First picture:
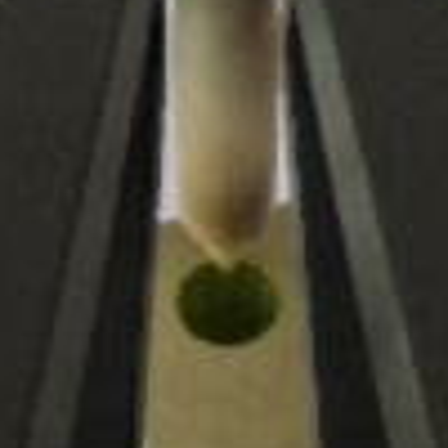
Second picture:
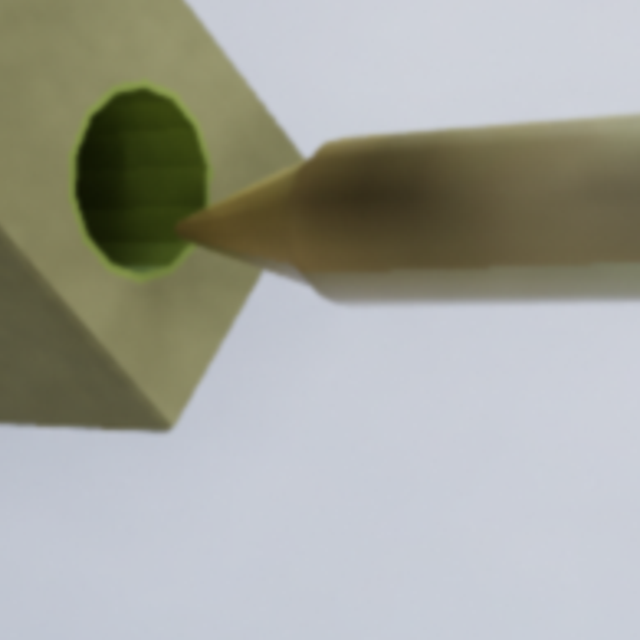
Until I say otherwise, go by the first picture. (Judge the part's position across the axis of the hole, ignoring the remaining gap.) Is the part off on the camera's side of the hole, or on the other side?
the other side
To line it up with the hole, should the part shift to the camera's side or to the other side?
the camera's side
